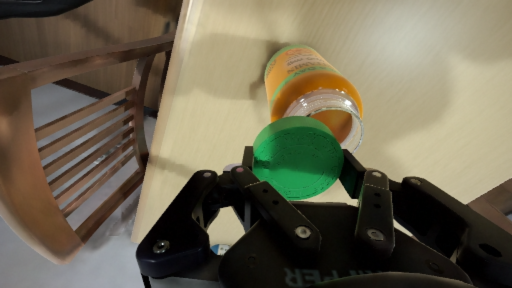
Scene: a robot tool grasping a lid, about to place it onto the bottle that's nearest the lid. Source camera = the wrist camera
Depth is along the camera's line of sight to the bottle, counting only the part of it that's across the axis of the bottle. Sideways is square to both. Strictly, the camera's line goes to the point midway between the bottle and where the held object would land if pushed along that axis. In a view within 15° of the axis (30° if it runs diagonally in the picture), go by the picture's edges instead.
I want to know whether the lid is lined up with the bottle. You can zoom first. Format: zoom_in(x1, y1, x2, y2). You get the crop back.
zoom_in(150, 10, 400, 260)
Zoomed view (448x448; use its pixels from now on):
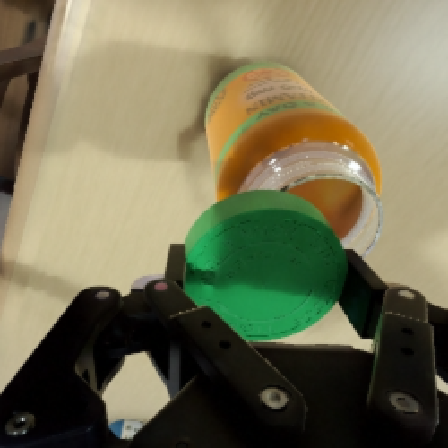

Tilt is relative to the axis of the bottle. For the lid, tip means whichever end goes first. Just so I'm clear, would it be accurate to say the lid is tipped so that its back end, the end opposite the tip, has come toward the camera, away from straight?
Yes

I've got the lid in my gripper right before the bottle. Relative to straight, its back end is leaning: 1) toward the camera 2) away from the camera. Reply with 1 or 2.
1

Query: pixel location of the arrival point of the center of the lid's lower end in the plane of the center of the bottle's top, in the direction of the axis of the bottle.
[254, 249]

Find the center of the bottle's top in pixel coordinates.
[315, 234]

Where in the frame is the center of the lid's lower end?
[256, 259]

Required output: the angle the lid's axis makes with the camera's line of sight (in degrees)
36

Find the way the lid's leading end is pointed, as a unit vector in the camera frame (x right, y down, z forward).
[0.00, -0.52, 0.86]

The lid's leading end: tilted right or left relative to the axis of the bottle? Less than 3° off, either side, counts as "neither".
neither

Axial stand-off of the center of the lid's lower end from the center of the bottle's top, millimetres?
8 mm

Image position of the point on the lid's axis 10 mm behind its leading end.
[260, 272]

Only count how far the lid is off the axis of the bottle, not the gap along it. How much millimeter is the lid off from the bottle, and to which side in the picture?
29 mm to the left
